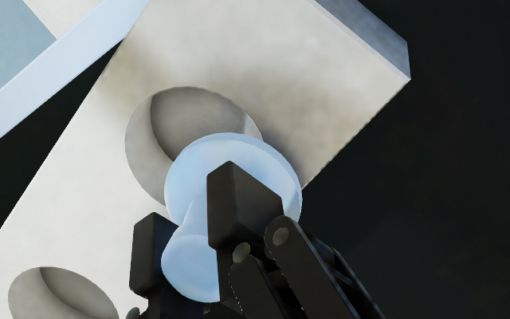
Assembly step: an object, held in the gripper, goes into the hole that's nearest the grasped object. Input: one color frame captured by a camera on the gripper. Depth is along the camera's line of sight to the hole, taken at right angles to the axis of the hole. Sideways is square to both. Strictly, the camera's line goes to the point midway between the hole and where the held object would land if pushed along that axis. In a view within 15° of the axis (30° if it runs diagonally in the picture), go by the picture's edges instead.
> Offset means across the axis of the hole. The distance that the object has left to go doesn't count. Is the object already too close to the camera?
No

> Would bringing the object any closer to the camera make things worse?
No

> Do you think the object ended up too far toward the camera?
No

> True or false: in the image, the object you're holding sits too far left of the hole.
False

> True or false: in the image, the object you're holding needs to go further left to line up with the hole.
True

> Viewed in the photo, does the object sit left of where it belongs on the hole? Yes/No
No
